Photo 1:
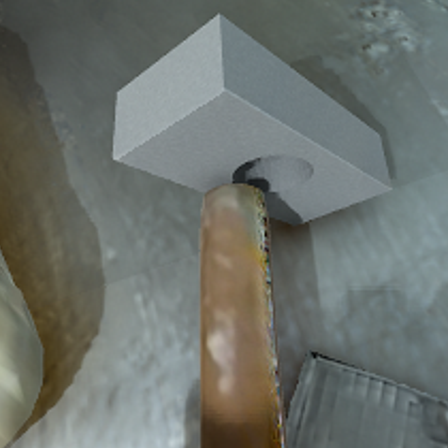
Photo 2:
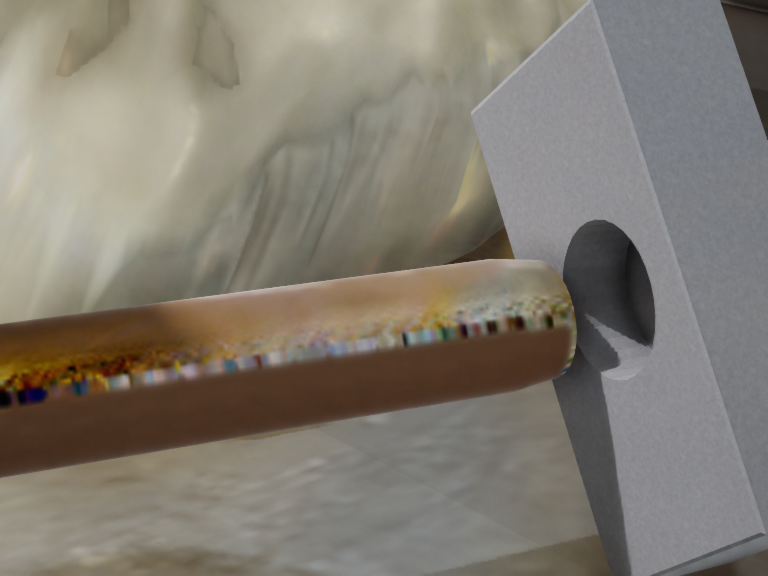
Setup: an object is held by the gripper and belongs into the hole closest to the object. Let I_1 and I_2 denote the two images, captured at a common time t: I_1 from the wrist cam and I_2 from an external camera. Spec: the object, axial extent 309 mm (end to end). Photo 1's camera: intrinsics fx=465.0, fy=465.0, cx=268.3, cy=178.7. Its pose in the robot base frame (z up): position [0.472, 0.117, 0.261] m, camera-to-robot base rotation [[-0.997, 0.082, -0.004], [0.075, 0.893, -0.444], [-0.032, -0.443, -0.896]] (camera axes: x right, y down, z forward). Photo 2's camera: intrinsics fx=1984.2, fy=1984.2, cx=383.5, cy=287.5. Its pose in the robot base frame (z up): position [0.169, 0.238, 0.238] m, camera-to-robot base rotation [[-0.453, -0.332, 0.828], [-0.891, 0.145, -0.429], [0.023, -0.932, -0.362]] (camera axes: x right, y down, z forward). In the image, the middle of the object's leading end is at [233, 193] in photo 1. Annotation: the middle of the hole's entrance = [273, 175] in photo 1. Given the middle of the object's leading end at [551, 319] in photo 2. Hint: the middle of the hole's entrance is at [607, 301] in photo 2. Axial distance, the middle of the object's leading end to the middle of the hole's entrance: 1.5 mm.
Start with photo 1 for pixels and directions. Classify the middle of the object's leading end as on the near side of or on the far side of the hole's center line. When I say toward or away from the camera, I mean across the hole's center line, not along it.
Far side

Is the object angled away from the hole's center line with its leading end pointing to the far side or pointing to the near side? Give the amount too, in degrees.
Far side, 1°

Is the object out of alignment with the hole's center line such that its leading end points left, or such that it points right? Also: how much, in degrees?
0°
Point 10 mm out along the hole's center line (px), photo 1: [275, 198]
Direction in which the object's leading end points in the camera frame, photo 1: [-0.08, -0.88, 0.46]
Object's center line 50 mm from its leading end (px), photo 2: [331, 354]
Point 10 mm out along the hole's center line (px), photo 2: [564, 309]
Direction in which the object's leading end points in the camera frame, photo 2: [0.89, -0.13, 0.44]
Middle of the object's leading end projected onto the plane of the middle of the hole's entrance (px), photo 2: [558, 318]
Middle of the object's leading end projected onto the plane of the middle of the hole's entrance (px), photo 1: [233, 190]

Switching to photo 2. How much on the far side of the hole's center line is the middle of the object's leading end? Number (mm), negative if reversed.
19.5

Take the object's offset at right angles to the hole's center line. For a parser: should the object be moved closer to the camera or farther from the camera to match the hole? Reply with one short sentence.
It should be moved closer to the camera.

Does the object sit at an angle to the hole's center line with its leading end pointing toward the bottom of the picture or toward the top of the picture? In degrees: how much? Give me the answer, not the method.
Down, 1°
